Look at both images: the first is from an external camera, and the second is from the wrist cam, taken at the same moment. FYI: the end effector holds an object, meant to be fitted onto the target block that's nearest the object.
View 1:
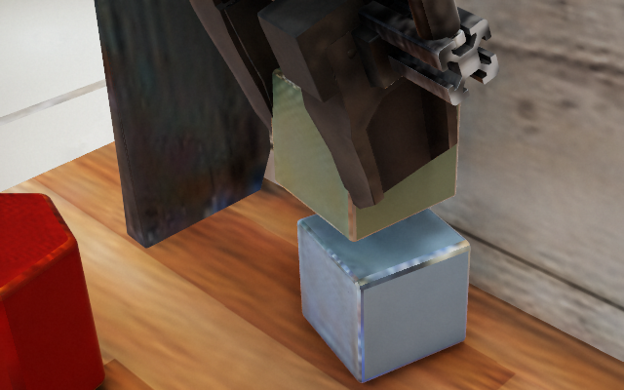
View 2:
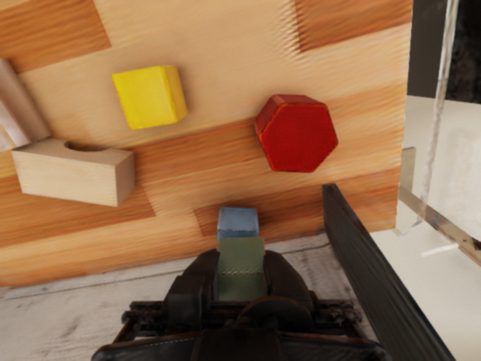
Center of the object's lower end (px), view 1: (364,189)
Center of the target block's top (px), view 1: (381,229)
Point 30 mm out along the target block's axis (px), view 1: (381,114)
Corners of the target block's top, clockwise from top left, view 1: (294,217), (401,182), (473,242), (358,285)
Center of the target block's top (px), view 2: (236,246)
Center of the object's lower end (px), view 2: (241,254)
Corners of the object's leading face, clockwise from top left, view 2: (217,237), (263,236), (264,269), (221,270)
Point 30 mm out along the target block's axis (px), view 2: (235,280)
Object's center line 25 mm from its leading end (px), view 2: (241,285)
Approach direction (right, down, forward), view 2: [0.01, -0.44, 0.90]
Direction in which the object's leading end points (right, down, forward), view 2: [0.02, -0.43, 0.90]
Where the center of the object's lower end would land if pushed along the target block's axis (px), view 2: (241,244)
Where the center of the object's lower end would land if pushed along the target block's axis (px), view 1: (365,225)
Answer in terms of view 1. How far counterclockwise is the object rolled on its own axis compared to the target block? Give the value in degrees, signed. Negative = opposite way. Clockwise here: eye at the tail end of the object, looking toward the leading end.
6.5
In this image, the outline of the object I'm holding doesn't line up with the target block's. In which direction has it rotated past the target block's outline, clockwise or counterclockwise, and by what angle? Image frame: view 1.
Counterclockwise, 6.5°.
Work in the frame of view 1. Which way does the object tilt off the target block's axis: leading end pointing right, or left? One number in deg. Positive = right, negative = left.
-0.1
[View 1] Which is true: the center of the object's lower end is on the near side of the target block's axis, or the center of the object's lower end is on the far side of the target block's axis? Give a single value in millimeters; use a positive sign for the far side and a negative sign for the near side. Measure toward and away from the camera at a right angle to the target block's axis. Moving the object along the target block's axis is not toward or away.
1.8
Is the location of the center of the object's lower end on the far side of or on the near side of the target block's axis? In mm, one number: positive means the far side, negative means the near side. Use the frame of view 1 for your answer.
1.8
